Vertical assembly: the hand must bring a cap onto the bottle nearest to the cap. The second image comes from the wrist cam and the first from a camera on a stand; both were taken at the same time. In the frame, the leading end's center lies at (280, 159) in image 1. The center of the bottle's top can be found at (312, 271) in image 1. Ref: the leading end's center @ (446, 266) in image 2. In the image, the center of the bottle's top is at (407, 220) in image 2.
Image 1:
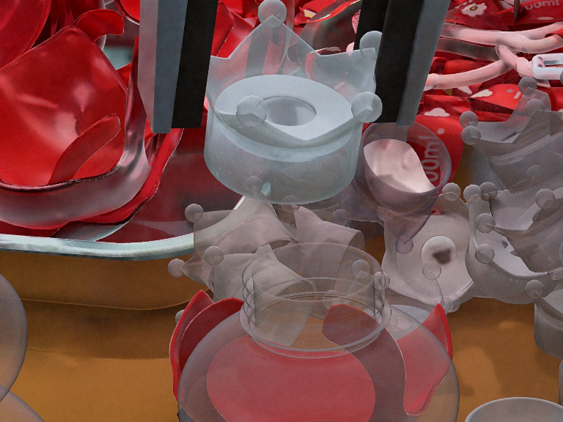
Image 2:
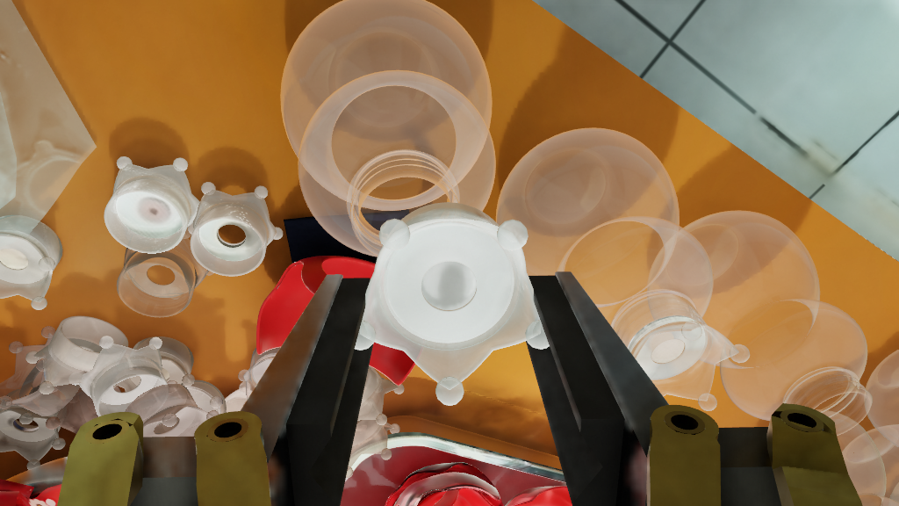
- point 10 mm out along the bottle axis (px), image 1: (310, 236)
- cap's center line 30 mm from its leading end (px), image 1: (293, 59)
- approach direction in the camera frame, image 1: [0.04, 0.91, 0.42]
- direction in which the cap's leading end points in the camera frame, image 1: [-0.11, 0.79, 0.60]
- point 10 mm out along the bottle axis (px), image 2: (410, 236)
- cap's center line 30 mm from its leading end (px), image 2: (452, 311)
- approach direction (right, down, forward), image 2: [-0.14, -0.56, 0.82]
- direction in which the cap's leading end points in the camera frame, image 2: [-0.05, -0.35, 0.94]
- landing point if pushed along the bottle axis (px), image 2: (432, 205)
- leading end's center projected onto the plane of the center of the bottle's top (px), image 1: (285, 284)

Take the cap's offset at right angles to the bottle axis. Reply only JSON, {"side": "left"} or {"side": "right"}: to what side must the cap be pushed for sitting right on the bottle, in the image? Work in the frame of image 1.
{"side": "right"}

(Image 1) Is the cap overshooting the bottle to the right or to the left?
left

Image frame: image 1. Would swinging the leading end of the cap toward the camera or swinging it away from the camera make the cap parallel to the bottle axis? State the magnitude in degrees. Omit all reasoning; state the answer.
toward, 12°

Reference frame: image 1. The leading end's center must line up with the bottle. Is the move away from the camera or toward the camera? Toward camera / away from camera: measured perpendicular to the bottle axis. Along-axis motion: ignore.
away

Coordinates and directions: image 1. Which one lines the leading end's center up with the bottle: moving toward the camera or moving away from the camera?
away
